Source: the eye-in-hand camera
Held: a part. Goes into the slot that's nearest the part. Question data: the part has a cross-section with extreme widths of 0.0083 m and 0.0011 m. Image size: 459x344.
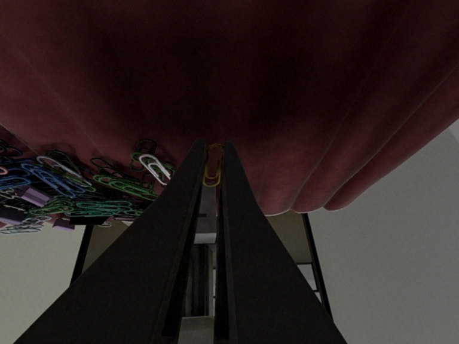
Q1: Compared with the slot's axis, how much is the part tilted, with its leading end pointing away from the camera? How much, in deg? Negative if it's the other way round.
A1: -4
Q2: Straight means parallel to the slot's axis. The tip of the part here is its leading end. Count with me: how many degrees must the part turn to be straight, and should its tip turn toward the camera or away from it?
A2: 4 degrees, away from the camera.
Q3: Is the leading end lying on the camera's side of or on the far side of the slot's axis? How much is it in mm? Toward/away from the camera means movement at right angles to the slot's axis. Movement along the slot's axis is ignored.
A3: far side, 3.9 mm
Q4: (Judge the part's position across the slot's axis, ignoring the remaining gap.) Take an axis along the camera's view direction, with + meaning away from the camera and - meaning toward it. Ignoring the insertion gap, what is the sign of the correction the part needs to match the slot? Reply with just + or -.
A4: -
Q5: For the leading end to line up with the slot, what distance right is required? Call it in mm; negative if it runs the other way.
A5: -6.0
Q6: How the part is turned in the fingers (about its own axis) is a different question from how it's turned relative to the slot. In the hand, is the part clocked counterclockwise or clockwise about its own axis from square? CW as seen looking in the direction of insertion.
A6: counterclockwise
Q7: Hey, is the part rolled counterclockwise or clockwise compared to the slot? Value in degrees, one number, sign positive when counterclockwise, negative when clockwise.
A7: 5
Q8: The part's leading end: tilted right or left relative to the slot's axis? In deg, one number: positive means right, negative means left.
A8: -1
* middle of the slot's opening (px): (198, 215)
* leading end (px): (211, 186)
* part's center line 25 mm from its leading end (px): (214, 151)
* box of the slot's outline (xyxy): [190, 213, 207, 217]
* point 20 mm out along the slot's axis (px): (198, 201)
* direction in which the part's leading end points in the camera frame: [-0.12, 0.57, 0.81]
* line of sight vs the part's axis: 32°
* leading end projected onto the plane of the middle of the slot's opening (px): (209, 208)
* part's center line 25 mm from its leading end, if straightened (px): (213, 155)
